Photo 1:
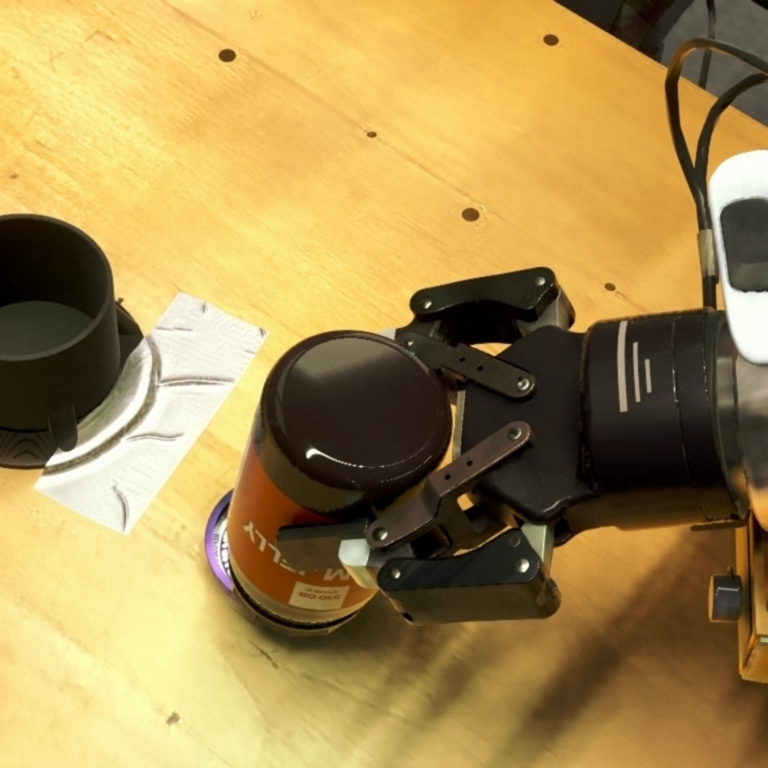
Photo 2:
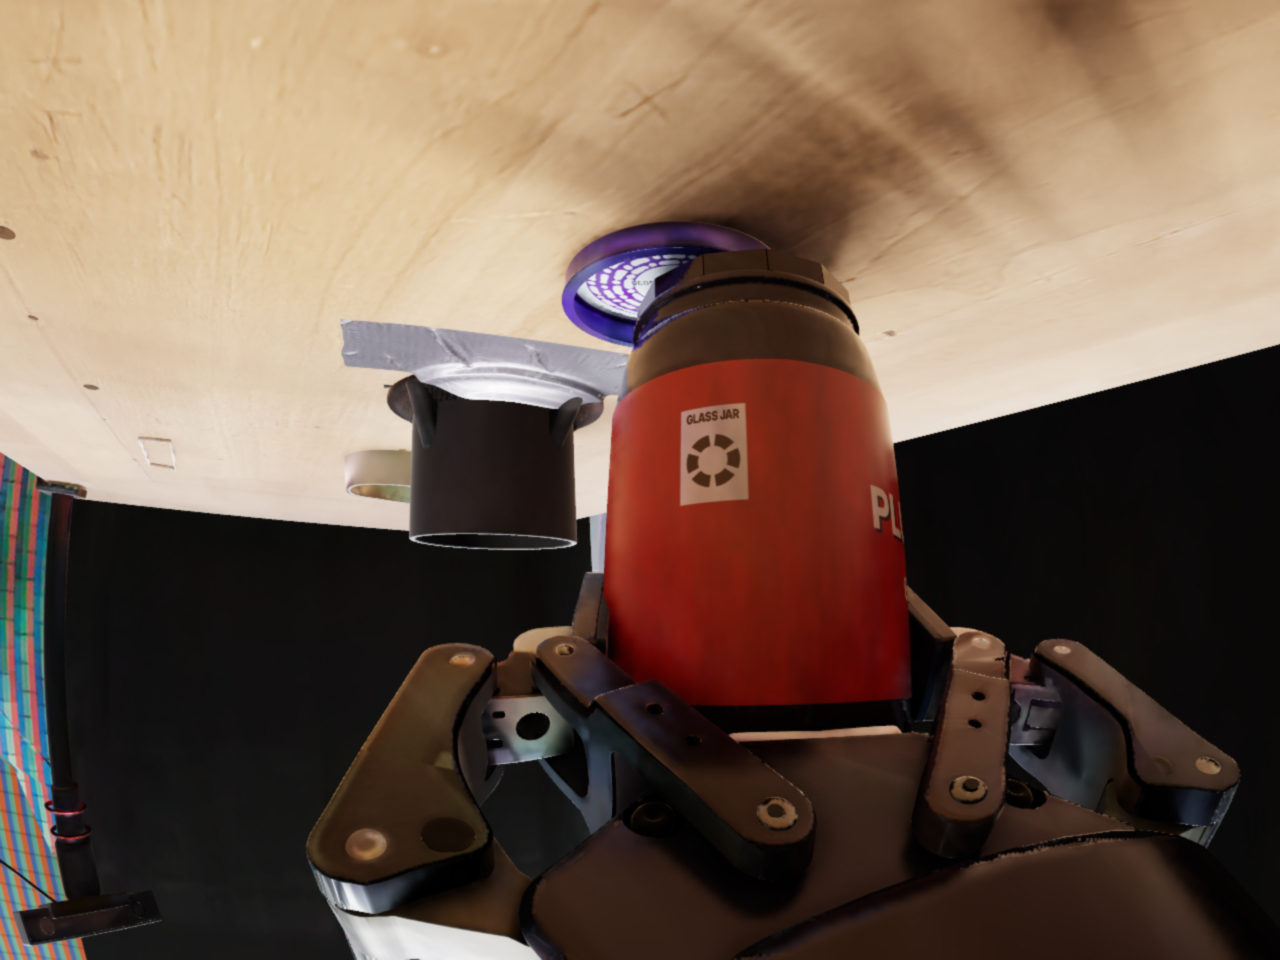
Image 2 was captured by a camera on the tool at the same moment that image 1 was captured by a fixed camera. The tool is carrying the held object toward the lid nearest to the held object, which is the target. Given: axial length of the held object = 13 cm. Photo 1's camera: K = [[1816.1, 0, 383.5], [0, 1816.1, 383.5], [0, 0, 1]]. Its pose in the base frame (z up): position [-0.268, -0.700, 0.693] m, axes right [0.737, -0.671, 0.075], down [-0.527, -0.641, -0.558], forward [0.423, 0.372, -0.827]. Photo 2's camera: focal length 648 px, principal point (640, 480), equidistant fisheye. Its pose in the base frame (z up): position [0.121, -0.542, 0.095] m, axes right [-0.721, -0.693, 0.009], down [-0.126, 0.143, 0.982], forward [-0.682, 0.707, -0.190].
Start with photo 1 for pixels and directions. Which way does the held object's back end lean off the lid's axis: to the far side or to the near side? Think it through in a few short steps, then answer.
Leading end at (298, 574)
50 mm back along its center line: (321, 513)
If it were straight, that would be at (303, 514)
The difference has a component of 3.2 px to the far side
At about 2.19 px/mm, that's 3.2 / 2.19 = 1.5 mm
Its back end leans asin(1.5 / 50) = 2° that way, so its leading end points to the near side
So: Far side
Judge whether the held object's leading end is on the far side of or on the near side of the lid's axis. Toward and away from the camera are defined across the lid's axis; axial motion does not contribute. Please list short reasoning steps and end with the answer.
Photo 1: leading end at (298, 574), lid at (282, 539)
Photo 2: leading end at (744, 312), lid at (675, 306)
Let g be the gap along the axis, d the offset away from photo 1's camera, and s the offset to the right in photo 1
s ≈ 7.6 mm
In photo 1 it looks -14.0 mm out along the axis: 0.49 g + 0.87 d - 0.01 s = -14.0
In photo 2 it looks 2.2 mm out along the axis: 0.9 g - 0.01 d - 0.44 s = 2.2
Solving: g = 5.9 mm, d = -19.4 mm
So: Near side
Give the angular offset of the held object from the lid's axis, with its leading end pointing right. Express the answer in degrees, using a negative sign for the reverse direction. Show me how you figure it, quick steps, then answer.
Leading end at (298, 574)
50 mm back along its center line: (321, 513)
If it were straight, that would be at (303, 514)
The difference has a component of 17.7 px right
At about 2.52 px/mm, that's 17.7 / 2.52 = 7.0 mm
Its back end leans asin(7.0 / 50) = 8° that way, so its leading end points left
So: -8
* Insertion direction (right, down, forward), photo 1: [-0.08, 0.56, 0.83]
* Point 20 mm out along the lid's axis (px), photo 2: (676, 369)
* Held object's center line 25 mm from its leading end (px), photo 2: (748, 391)
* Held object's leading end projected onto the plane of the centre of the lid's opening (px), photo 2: (742, 293)
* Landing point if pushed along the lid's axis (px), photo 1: (298, 580)
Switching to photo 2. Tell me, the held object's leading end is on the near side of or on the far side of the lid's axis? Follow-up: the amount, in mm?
6.0 mm to the near side
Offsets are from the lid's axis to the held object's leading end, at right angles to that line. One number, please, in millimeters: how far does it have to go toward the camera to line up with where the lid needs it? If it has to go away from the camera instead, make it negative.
-6.0 mm
